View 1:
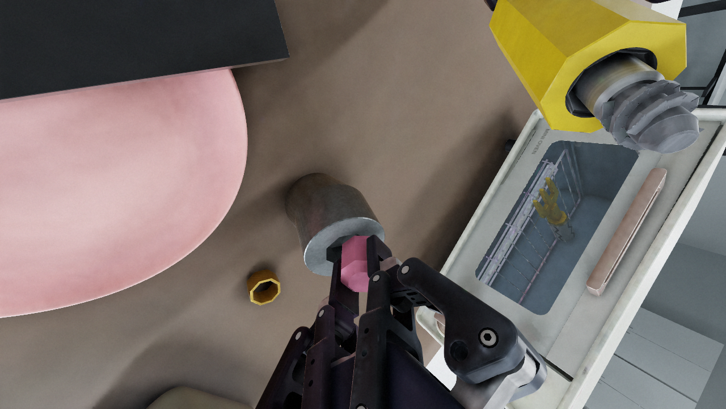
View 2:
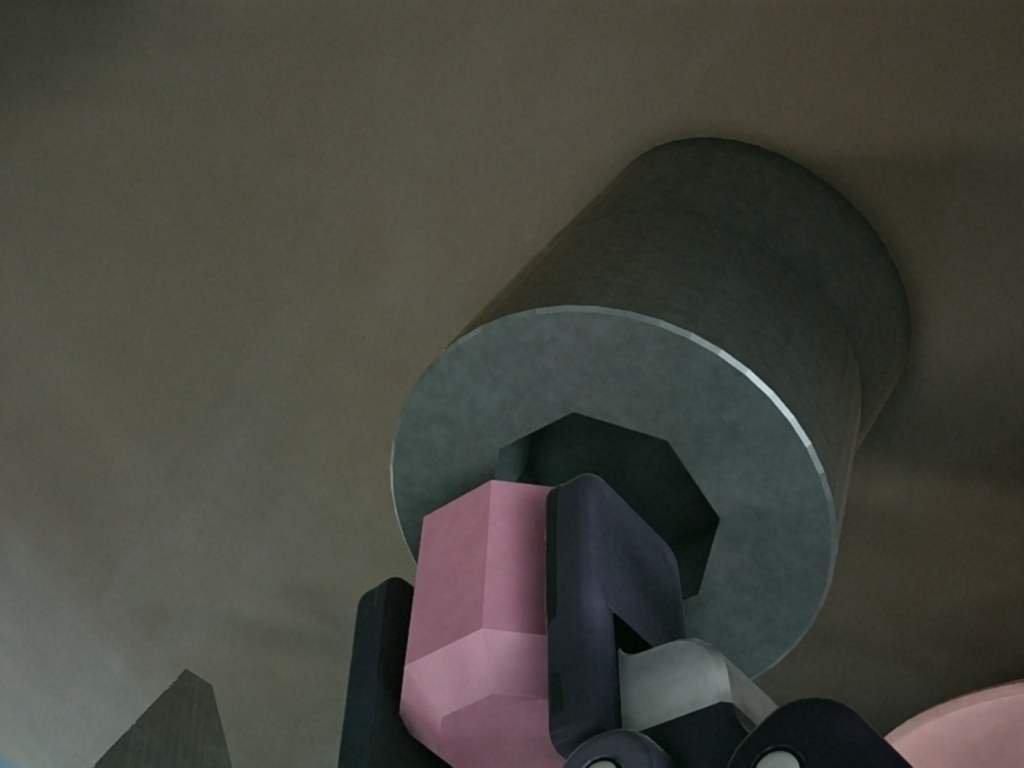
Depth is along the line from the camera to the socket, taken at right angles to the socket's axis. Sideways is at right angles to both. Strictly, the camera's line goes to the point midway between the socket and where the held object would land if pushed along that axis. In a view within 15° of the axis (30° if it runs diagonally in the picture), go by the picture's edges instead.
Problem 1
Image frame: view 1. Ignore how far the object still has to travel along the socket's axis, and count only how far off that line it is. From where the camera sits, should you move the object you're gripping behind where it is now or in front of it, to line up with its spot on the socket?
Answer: Behind
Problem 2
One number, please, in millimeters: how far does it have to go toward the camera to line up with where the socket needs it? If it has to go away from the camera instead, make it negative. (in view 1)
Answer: -1.5 mm
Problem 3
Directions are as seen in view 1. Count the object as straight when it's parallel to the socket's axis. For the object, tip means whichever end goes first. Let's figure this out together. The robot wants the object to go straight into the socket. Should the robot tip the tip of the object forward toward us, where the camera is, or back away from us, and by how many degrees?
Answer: Forward toward us, 15 degrees.
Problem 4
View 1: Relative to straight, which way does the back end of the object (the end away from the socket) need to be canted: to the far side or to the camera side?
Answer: Far side
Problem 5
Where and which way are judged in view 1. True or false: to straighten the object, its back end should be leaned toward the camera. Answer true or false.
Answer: false
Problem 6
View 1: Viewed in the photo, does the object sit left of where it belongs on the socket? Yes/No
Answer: No
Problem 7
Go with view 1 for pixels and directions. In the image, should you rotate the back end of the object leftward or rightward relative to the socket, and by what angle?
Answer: Rightward, 15°
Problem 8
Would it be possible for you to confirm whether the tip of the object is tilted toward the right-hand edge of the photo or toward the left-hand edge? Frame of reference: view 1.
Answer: It is tilted toward the right-hand edge.
